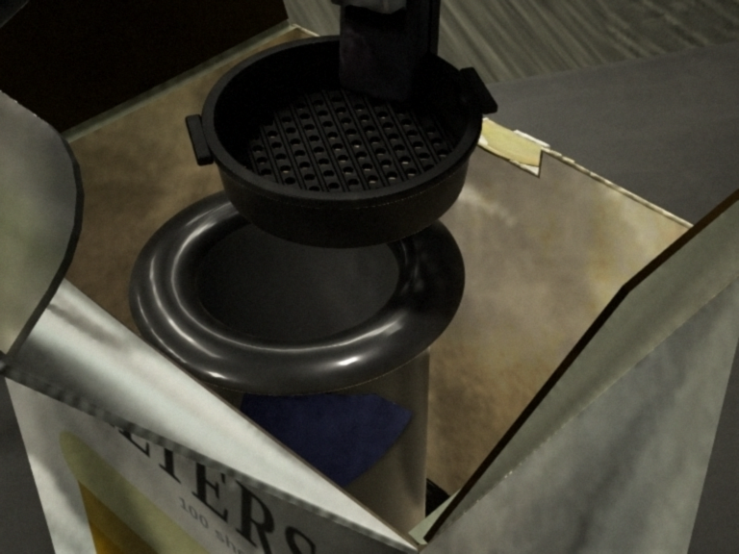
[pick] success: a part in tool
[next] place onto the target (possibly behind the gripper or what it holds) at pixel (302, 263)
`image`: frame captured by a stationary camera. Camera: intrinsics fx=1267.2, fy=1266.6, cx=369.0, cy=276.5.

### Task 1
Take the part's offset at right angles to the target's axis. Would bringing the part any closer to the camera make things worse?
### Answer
No
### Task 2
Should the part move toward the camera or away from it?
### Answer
toward
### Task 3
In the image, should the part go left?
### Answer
Yes
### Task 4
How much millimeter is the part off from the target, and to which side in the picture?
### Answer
11.1 mm to the right
